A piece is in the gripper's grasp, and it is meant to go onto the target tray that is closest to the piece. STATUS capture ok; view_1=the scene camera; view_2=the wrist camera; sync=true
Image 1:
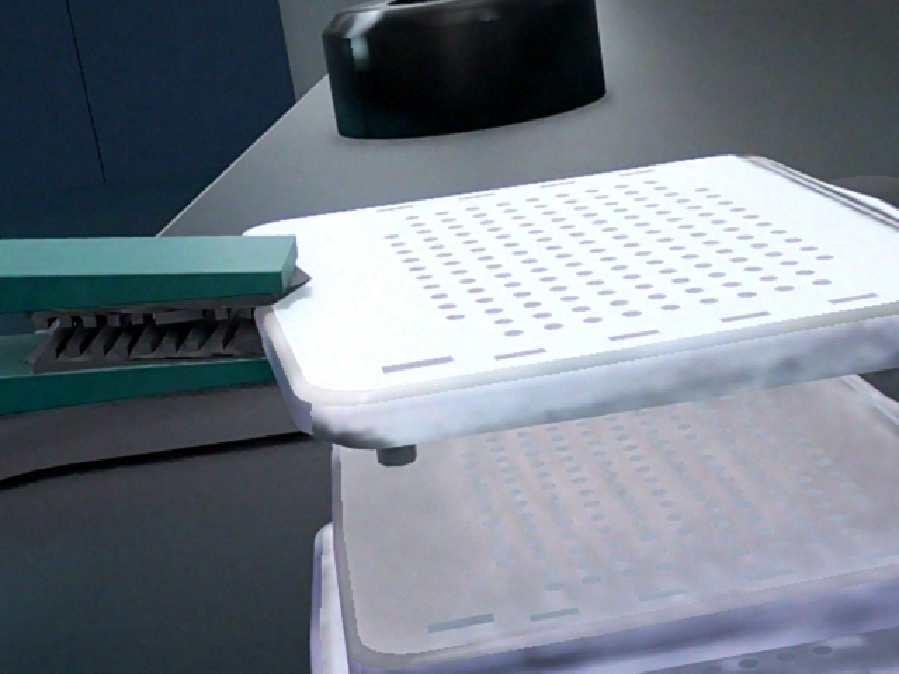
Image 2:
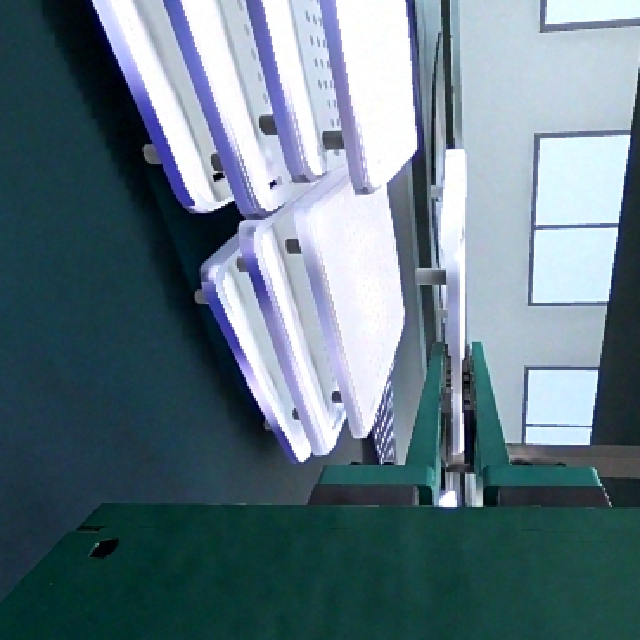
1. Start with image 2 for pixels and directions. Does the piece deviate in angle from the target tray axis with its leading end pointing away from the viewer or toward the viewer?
Toward
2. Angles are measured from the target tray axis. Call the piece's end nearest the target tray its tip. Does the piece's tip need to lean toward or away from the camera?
It needs to lean away from the camera.
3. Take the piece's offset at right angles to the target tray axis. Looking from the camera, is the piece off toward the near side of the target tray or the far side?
Near side
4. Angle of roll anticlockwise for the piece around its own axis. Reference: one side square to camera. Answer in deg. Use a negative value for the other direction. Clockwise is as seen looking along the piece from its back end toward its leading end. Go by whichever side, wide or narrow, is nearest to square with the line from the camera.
35
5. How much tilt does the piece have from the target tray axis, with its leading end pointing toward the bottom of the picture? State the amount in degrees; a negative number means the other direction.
-1
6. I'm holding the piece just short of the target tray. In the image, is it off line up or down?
down
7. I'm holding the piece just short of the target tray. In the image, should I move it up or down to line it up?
up
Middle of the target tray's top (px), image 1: (641, 478)
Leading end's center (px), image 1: (577, 343)
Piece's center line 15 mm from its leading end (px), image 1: (571, 266)
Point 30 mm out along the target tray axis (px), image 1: (623, 330)
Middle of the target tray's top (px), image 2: (375, 287)
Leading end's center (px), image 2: (429, 300)
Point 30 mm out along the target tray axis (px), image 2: (431, 286)
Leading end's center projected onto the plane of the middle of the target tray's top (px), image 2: (372, 301)
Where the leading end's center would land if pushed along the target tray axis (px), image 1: (597, 492)
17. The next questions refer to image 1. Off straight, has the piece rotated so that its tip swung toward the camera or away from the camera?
Away from the camera
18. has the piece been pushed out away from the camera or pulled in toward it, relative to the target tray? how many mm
pulled in toward the camera, 4.6 mm
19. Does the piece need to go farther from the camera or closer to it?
Farther from the camera, by 4.6 mm.
